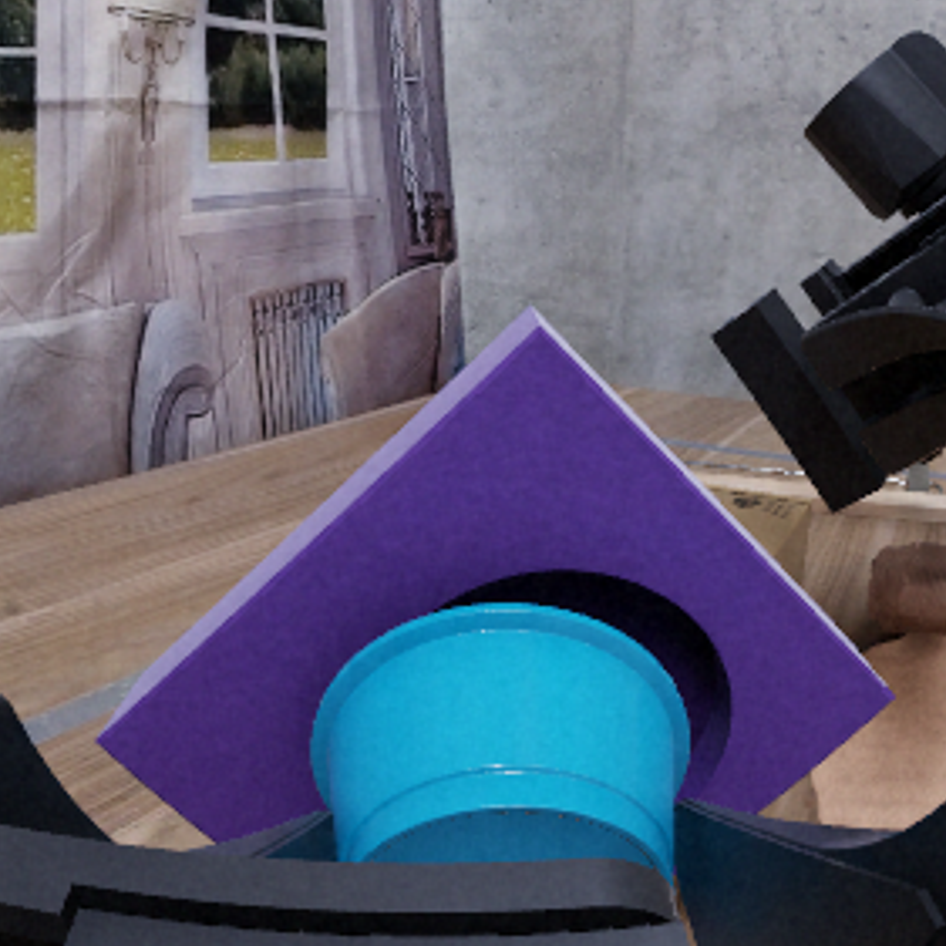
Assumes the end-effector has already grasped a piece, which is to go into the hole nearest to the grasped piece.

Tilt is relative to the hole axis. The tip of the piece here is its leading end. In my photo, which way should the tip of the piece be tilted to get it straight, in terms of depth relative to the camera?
Away from the camera
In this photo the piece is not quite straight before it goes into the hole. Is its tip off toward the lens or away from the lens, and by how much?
Toward the lens, 6°
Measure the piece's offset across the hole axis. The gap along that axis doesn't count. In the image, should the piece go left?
No
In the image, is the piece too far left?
Yes
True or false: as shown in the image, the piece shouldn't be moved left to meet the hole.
True
